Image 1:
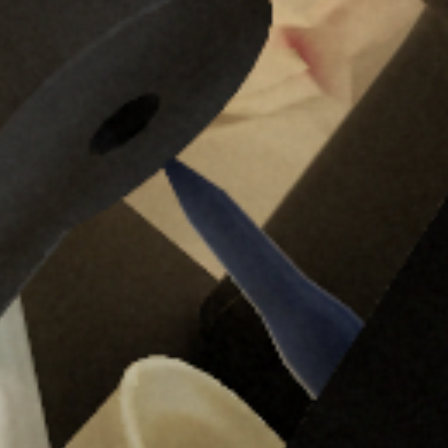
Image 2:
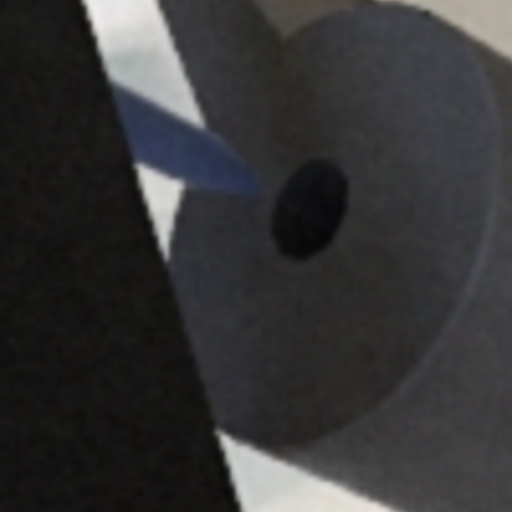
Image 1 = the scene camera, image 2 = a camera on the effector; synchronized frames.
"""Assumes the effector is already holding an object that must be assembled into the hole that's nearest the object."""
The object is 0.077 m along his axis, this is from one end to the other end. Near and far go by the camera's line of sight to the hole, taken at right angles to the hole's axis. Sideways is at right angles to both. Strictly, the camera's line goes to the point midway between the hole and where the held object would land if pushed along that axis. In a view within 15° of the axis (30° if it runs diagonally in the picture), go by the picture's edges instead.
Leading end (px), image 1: (168, 162)
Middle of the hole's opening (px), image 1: (124, 124)
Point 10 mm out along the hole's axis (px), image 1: (172, 182)
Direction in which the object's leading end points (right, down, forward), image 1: [-0.58, -0.71, 0.41]
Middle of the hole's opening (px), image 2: (308, 208)
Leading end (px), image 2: (257, 187)
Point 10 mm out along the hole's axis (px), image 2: (237, 171)
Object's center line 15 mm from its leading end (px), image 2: (141, 131)
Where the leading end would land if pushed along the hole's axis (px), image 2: (315, 217)
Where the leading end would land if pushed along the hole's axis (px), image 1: (130, 116)
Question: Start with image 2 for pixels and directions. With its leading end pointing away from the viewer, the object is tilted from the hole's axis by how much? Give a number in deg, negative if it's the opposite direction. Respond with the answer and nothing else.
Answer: -1
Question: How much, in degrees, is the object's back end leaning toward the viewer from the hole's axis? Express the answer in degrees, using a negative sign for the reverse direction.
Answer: -1
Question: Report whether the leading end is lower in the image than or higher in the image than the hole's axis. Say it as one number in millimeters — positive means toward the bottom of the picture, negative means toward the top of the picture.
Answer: +1
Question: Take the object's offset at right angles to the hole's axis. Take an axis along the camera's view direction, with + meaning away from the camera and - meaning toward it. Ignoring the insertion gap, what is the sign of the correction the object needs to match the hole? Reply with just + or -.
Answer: +
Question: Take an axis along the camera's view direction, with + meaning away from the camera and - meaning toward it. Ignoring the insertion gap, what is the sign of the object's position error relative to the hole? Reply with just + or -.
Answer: -
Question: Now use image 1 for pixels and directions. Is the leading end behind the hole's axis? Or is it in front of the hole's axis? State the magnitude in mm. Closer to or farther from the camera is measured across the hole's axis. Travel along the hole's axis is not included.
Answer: In front, 1 mm
